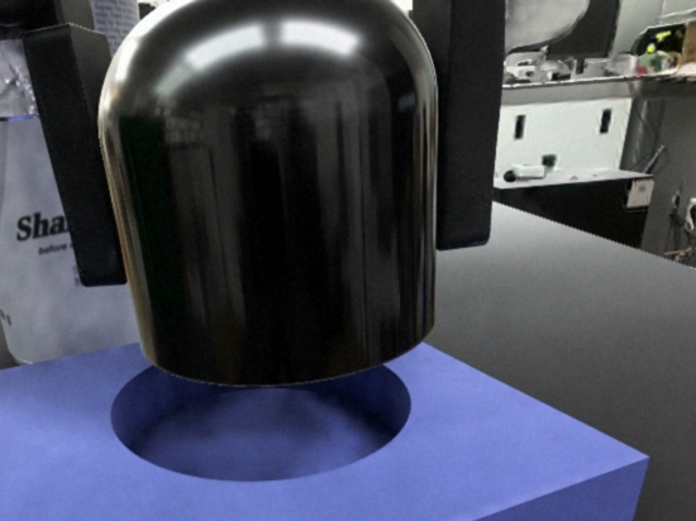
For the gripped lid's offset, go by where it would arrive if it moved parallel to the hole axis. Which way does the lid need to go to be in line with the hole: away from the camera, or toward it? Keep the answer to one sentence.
It needs to go toward the camera.

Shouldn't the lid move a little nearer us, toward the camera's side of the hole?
Yes

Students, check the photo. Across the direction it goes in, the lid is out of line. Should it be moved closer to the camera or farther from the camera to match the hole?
Closer

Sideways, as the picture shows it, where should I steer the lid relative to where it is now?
Further left

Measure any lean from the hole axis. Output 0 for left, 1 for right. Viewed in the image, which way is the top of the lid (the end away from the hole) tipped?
0

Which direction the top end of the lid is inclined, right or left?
It is inclined to the left.
